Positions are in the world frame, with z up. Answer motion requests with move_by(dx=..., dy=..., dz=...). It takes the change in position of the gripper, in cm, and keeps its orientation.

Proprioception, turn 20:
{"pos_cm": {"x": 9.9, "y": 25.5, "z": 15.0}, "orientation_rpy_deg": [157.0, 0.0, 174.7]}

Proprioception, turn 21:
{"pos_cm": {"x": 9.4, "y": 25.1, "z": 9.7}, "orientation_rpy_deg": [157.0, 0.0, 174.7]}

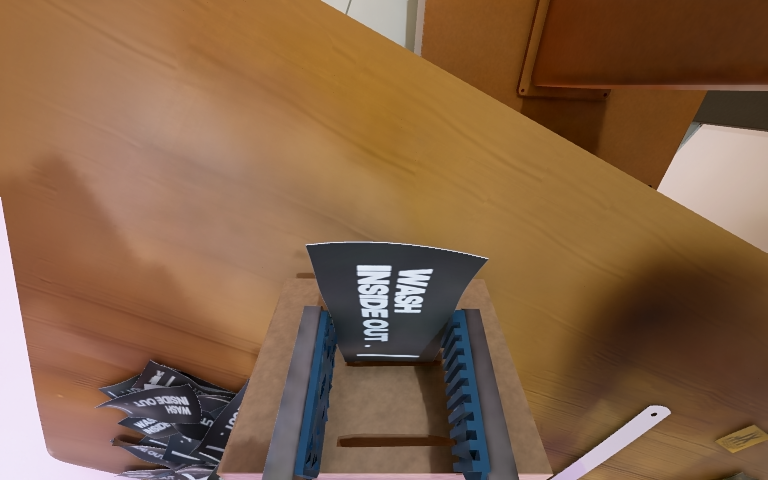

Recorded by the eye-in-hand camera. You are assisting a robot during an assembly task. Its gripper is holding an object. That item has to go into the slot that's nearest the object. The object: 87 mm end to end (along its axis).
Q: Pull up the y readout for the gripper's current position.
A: 25.1 cm

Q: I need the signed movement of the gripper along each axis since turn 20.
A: {"x": -0.5, "y": -0.4, "z": -5.3}

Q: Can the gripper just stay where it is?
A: move_by(dx=0.0, dy=0.0, dz=0.0)
